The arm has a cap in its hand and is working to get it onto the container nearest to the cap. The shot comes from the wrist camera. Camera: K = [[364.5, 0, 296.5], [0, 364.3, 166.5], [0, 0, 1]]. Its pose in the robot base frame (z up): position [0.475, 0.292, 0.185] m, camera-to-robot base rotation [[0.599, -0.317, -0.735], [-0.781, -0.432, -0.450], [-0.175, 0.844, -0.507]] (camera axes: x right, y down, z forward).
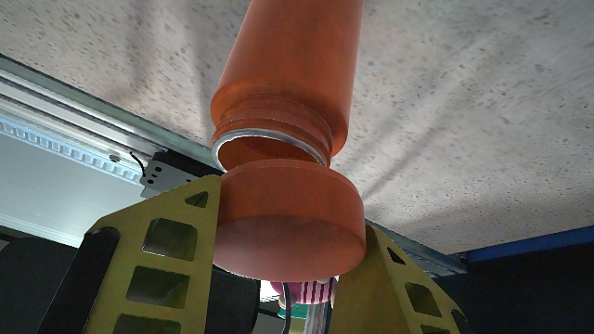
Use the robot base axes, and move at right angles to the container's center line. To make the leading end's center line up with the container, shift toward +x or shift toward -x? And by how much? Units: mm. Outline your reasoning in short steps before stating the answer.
Move to the right ≈ -8.7 mm, along [0.48, -0.88, 0.00]
Move further from the camera ≈ -0.1 mm, along [-0.88, -0.48, 0.00]
x: -8.7 × 0.48 + -0.1 × -0.88 = -4.1 mm
Final answer: -x, 4.1 mm
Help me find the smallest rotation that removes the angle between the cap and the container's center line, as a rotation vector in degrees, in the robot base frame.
[-3, -10, 0]
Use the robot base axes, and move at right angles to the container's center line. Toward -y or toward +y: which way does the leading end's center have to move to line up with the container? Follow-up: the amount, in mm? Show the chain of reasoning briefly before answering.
Move to the right ≈ -8.7 mm, along [0.48, -0.88, 0.00]
Move further from the camera ≈ -0.1 mm, along [-0.88, -0.48, 0.00]
y: -8.7 × -0.88 + -0.1 × -0.48 = 7.7 mm
Final answer: +y, 7.7 mm
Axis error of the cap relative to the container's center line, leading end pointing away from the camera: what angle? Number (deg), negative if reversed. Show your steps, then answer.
If it were straight, the cap would be seen about 66° from end-on
It's seen about 59° from end-on
Its back end leans 66 - 59 = 7° nearer to the camera, so its leading end points further from the camera
Final answer: 7
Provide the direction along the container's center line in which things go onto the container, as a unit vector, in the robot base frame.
[0.00, 0.00, -1.00]
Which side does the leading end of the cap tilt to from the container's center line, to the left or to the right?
left
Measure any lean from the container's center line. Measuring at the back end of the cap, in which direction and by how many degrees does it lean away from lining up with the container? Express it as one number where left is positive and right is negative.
-8°
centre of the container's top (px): (268, 167)
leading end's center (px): (285, 203)
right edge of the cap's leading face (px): (357, 211)
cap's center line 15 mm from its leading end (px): (283, 245)
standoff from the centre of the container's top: 12.2 mm
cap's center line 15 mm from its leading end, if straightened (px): (276, 246)
